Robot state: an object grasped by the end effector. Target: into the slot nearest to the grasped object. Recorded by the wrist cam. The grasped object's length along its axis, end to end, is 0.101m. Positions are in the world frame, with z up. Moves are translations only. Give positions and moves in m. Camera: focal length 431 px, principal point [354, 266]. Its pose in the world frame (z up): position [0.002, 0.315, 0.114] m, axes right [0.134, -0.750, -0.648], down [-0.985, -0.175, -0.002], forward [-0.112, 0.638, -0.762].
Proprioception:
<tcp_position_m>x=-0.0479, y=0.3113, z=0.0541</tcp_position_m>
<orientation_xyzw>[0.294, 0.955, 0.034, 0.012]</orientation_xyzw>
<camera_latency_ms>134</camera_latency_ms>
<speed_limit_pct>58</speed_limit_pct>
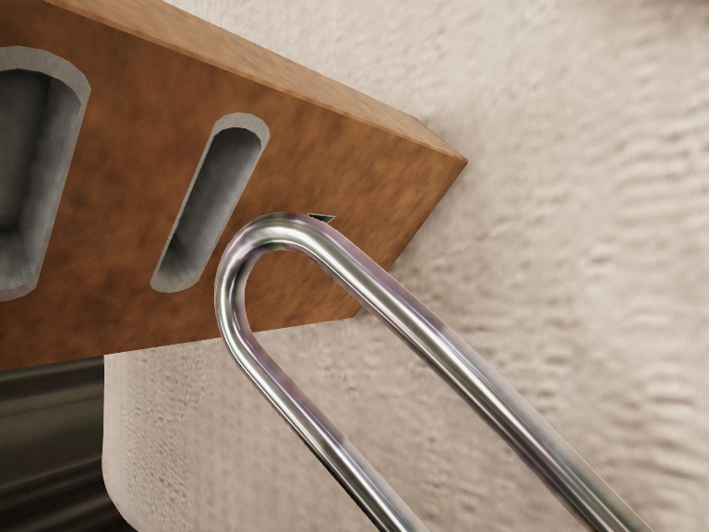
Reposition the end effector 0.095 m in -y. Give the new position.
x=-0.0479, y=0.2163, z=0.0541
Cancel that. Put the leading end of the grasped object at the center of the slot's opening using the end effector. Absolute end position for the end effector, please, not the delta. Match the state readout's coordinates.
x=-0.0434, y=0.3237, z=0.0510
